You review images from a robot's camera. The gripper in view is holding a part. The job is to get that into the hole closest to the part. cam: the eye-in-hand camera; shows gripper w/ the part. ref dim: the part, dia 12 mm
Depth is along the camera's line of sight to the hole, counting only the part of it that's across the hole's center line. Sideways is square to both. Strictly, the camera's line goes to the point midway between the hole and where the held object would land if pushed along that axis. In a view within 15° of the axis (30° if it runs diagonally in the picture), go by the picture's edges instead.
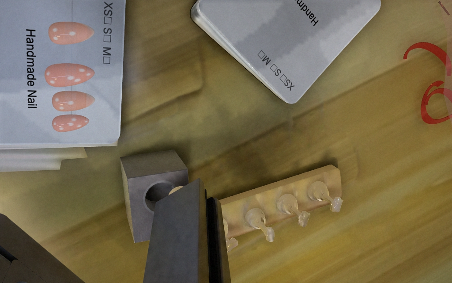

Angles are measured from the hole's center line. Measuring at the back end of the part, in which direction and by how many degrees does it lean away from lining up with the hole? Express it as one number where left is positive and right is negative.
-12.3°
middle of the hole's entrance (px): (161, 197)
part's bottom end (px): (179, 198)
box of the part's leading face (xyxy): [166, 186, 191, 211]
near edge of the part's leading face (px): (173, 188)
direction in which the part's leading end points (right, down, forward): [-0.50, -0.18, 0.85]
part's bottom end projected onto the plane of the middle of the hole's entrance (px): (174, 190)
